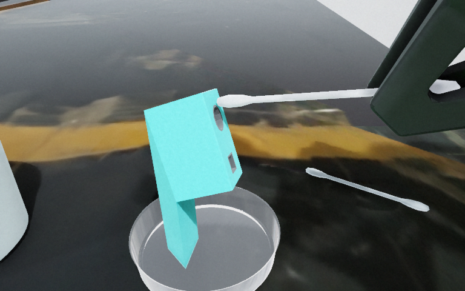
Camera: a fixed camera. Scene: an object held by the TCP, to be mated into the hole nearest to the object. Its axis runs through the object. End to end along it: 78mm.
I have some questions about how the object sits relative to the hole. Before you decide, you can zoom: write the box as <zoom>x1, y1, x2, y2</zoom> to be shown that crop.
<zoom>180, 30, 290, 140</zoom>
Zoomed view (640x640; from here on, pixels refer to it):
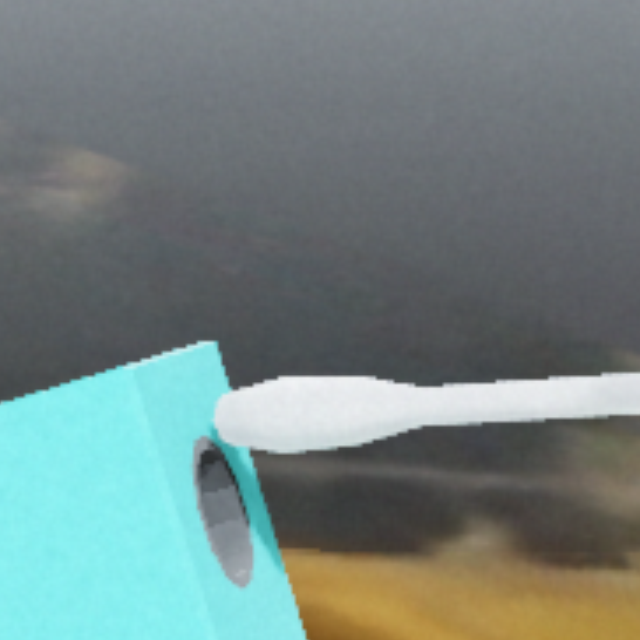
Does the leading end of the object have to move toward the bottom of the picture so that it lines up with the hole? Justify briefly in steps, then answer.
Leading end at (213, 419), hole at (223, 511)
Gap along the axis ≈ 0.5 mm
Pushed straight in, it lands at (207, 421)
Its miss has a component of 91.6 px toward the top of the picture
Scale that way ≈ 14.94 px/mm
Offset = 91.6 / 14.94 = 6.1 mm
So: Yes
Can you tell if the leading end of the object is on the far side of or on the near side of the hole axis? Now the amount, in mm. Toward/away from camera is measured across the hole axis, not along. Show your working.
Leading end at (213, 419), hole at (223, 511)
Gap along the axis ≈ 0.5 mm
Pushed straight in, it lands at (207, 421)
Its miss has a component of 9.3 px to the far side
Scale that way ≈ 4.34 px/mm
Offset = 9.3 / 4.34 = 2.1 mm
So: Far side, 2.1 mm
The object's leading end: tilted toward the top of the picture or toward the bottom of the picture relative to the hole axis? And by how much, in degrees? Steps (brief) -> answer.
Leading end at (213, 419)
20 mm back along its center line: (486, 402)
If it were straight, that would be at (497, 336)
The difference has a component of 61.1 px toward the bottom of the picture
At about 15.87 px/mm, that's 61.1 / 15.87 = 3.9 mm
Its back end leans asin(3.9 / 20) = 11° that way, so its leading end points toward the top of the picture
So: Up, 11 deg
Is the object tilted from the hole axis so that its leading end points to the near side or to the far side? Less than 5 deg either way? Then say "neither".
Far side
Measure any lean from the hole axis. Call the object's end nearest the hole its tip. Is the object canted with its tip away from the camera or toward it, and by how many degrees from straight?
Tip away from the camera, 15°
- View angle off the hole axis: 73 deg
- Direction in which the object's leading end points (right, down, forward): [-0.87, -0.01, 0.48]
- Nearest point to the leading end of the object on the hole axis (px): (230, 510)
